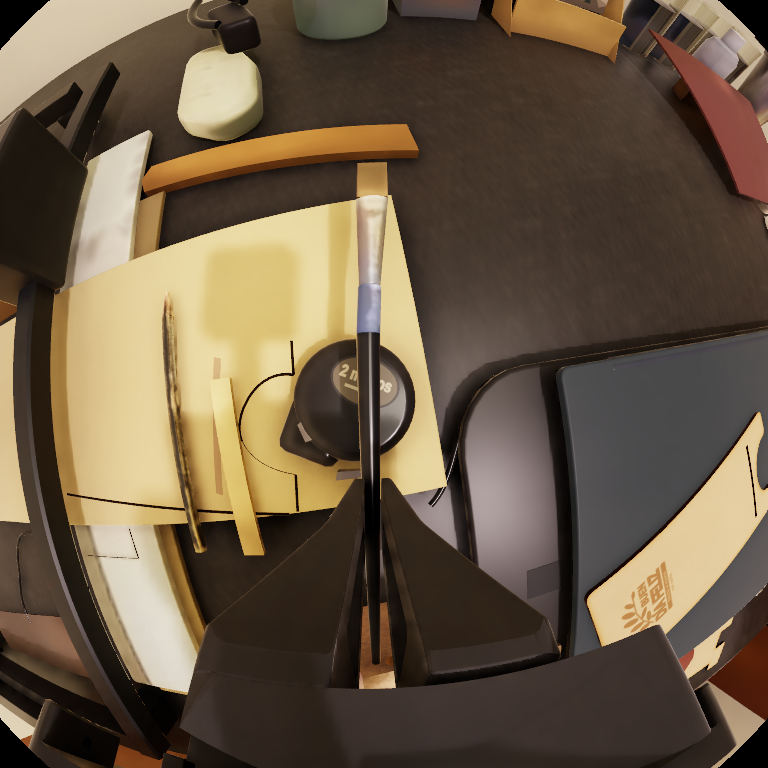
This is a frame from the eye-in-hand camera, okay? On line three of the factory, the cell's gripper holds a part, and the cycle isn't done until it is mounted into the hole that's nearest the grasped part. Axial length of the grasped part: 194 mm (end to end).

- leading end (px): (376, 662)
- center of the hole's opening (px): (393, 660)
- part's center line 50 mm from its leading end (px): (374, 559)
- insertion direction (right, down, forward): [0.08, 0.99, -0.08]
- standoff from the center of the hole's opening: 2 mm
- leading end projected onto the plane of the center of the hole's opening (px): (376, 665)
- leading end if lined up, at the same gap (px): (392, 657)
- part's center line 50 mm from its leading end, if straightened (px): (363, 556)
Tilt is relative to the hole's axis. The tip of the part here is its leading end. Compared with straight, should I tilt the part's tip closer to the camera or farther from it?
Closer to the camera.
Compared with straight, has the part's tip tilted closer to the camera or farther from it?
Farther from the camera.
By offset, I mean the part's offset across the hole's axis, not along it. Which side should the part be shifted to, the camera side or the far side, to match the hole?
The far side, 2 mm.
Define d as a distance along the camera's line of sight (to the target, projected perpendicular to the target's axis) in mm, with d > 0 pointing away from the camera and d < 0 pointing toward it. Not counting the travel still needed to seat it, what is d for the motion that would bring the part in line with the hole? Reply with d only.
2
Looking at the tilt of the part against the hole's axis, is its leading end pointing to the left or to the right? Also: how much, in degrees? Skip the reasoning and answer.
left, 4°
